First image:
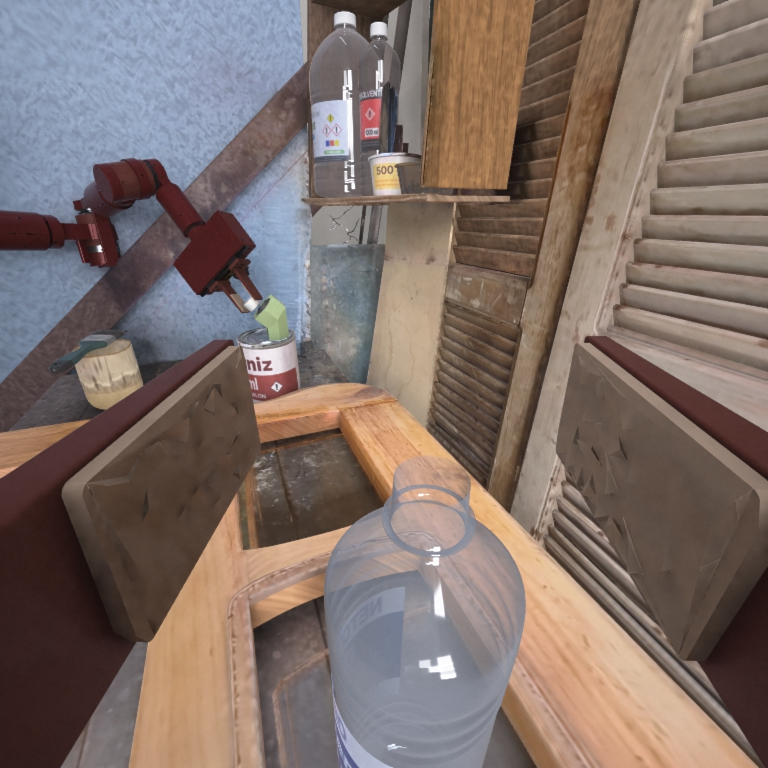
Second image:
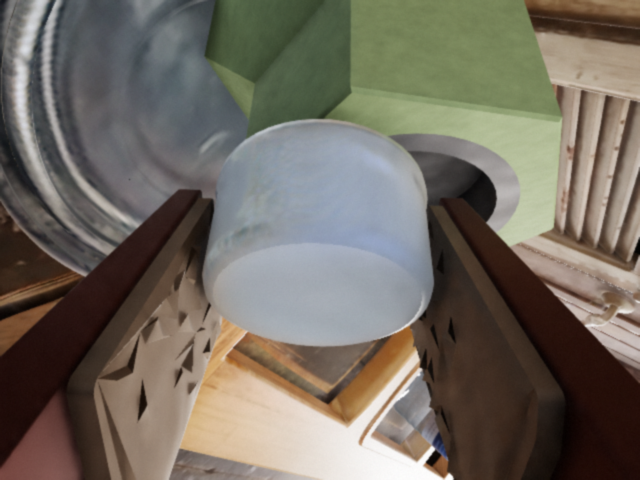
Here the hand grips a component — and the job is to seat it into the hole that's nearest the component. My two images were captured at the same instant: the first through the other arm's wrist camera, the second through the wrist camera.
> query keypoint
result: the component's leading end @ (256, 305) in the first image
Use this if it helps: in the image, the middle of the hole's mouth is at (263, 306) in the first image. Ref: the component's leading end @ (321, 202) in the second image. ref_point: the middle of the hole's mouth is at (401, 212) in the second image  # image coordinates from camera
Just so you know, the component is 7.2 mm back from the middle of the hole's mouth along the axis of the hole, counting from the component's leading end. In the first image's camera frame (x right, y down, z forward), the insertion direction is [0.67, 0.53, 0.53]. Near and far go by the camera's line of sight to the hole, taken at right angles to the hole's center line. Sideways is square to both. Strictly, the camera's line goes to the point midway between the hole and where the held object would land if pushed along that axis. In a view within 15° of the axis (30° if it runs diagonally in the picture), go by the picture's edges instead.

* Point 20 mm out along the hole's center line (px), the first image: (254, 299)
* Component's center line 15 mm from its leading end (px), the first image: (249, 300)
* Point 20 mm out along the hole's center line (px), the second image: (408, 315)
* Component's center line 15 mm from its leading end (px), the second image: (317, 287)
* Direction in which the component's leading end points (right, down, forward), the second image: [0.03, -0.80, 0.60]
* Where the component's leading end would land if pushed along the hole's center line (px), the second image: (322, 165)
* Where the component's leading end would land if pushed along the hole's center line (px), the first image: (259, 308)
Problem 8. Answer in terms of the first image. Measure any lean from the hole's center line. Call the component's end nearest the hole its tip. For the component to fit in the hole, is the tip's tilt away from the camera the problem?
No
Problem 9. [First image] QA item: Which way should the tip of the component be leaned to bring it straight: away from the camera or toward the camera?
The tip should be leaned 5° away from the camera.
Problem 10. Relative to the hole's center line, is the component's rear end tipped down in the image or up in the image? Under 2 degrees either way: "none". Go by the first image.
Up
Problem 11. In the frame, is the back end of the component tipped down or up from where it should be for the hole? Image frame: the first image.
up
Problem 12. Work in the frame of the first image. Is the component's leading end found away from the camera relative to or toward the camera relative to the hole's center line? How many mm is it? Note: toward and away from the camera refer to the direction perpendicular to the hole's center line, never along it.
Away, 18 mm
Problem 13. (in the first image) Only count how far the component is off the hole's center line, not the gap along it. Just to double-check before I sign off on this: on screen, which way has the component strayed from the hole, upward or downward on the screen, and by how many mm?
Downward, 7 mm
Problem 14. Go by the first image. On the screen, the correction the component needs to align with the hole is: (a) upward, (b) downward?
(a) upward
